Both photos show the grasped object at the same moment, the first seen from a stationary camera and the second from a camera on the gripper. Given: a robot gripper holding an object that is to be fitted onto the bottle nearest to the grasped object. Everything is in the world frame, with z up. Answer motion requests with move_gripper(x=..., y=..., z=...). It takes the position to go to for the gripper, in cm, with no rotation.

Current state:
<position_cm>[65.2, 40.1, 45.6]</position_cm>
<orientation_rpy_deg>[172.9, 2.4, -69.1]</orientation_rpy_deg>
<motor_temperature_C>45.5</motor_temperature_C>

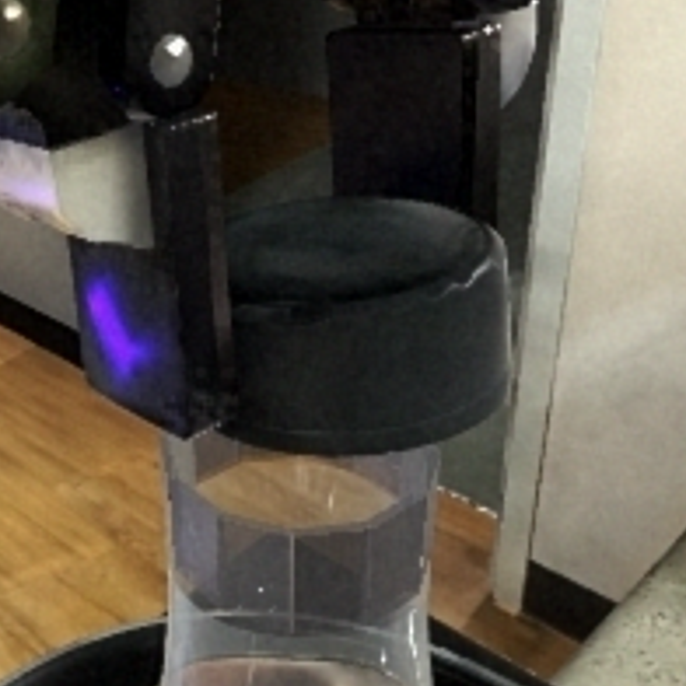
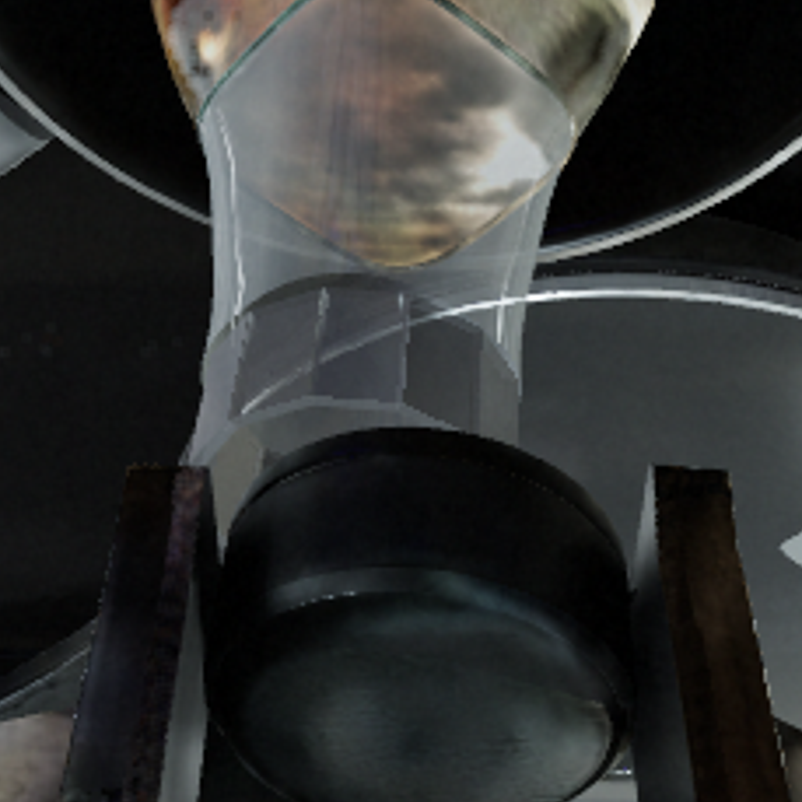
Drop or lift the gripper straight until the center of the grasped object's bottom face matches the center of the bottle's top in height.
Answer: move_gripper(x=65.2, y=40.1, z=45.0)
